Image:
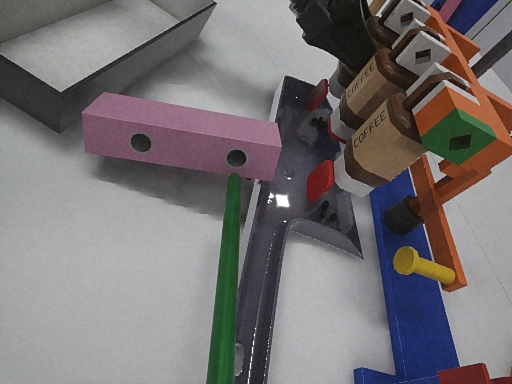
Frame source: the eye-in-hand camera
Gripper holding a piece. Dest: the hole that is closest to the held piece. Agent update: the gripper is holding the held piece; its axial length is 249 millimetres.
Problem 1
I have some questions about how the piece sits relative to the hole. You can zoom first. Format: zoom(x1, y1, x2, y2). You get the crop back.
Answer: zoom(190, 130, 290, 230)
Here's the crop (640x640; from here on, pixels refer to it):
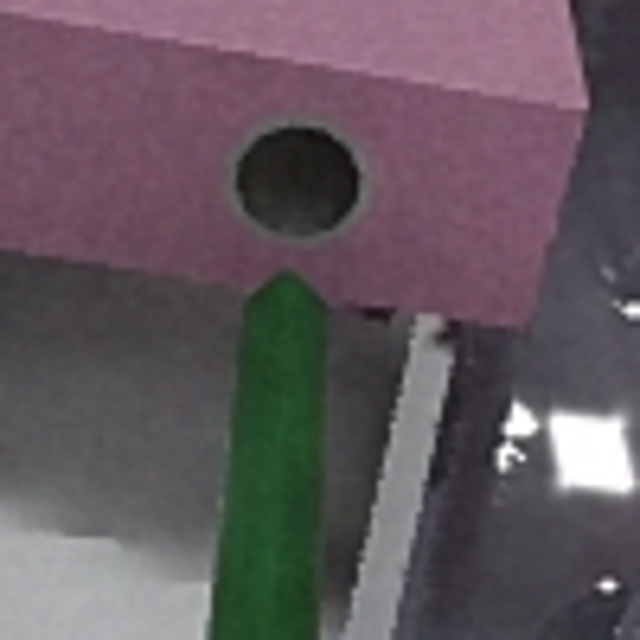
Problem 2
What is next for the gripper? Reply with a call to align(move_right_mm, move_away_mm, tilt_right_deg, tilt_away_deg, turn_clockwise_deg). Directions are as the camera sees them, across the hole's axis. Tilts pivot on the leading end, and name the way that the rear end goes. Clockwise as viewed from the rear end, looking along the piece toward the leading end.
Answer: align(0.6, -3.0, 1, 1, 0)
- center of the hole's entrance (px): (298, 182)
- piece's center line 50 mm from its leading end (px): (266, 581)
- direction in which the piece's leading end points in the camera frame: [-0.02, -0.55, 0.84]
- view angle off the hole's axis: 29°
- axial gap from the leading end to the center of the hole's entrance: 16.0 mm
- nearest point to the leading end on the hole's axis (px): (295, 256)
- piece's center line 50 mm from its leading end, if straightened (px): (273, 590)
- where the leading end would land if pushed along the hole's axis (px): (291, 206)
